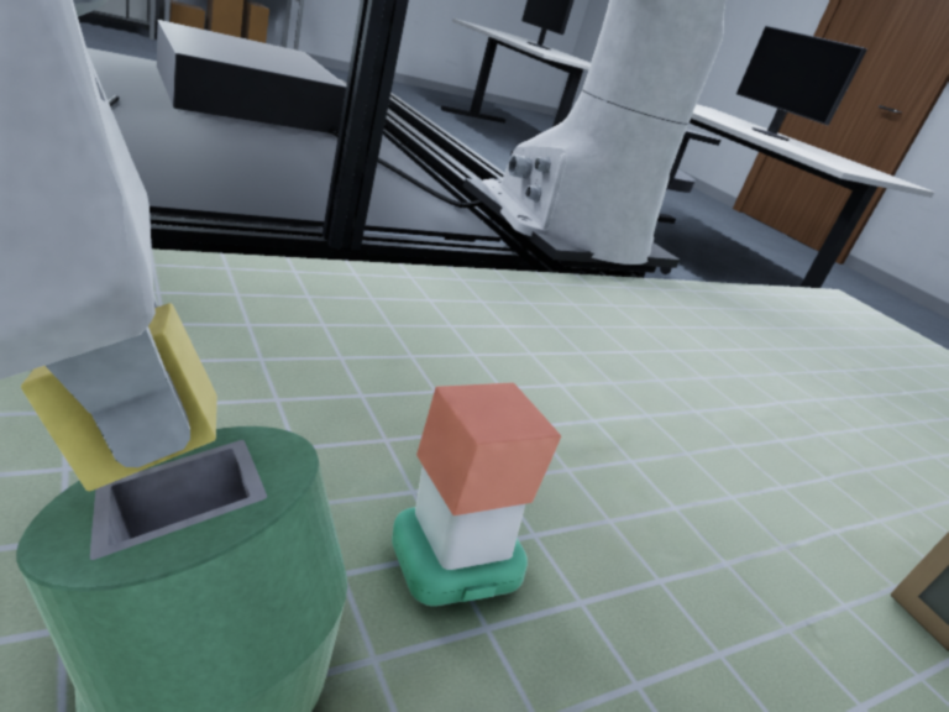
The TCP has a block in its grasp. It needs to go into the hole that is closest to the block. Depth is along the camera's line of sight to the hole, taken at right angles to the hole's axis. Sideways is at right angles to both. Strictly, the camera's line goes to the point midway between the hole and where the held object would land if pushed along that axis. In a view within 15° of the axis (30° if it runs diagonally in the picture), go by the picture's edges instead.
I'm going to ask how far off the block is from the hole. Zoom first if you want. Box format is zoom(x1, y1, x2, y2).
zoom(50, 360, 320, 630)
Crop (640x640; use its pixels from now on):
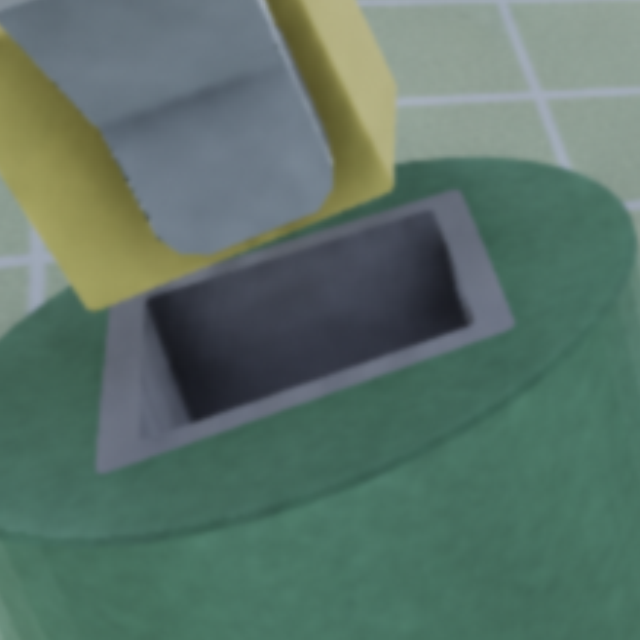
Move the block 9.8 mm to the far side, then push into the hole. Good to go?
Not yet. That move goes the wrong way. Tilt the block's rear end 9° right, pivoting on its leading end. Turn it 7° counterclockwise, as seen from its rear end. Move the block 9.8 mm to the near side. Then slide it straight in.
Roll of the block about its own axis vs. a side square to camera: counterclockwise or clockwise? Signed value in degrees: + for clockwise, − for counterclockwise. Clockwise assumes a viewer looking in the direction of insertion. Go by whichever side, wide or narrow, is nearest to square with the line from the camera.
+15
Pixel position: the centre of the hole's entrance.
(303, 311)
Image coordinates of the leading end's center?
(259, 190)
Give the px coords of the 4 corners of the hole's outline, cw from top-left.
(144, 298), (434, 207), (475, 324), (137, 442)
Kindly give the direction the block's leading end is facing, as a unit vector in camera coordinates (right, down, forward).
[0.27, 0.88, 0.40]
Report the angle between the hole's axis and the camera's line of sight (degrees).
64°
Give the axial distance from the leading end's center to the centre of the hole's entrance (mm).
12.8 mm
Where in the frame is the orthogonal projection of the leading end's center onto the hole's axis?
(271, 219)
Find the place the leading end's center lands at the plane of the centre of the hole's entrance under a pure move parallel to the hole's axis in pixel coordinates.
(289, 279)
